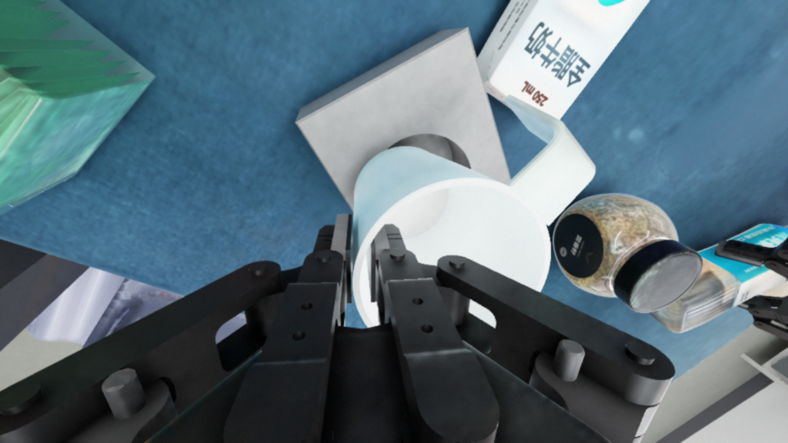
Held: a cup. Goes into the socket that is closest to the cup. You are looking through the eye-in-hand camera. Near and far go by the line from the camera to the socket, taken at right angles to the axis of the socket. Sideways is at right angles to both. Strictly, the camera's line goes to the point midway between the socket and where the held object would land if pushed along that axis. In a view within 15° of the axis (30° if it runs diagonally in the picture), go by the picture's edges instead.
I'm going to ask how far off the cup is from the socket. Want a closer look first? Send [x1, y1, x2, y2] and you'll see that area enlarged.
[220, 70, 490, 340]
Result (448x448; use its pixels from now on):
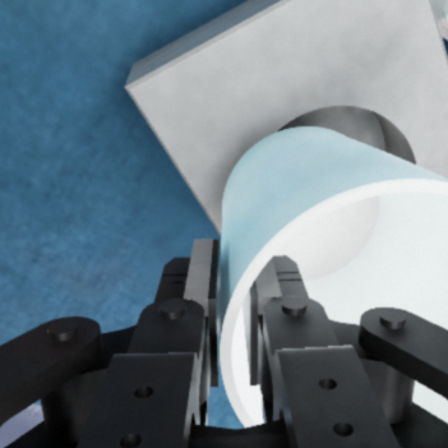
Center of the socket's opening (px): [334, 194]
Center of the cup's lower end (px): [303, 208]
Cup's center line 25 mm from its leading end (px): [317, 230]
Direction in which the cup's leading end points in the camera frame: [-0.17, -0.38, 0.91]
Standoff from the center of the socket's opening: 6 mm
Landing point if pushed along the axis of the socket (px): [300, 202]
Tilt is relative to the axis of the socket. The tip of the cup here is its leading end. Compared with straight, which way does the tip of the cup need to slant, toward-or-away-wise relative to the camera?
Toward the camera
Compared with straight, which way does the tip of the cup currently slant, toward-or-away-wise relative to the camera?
Away from the camera
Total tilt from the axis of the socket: 6.4°
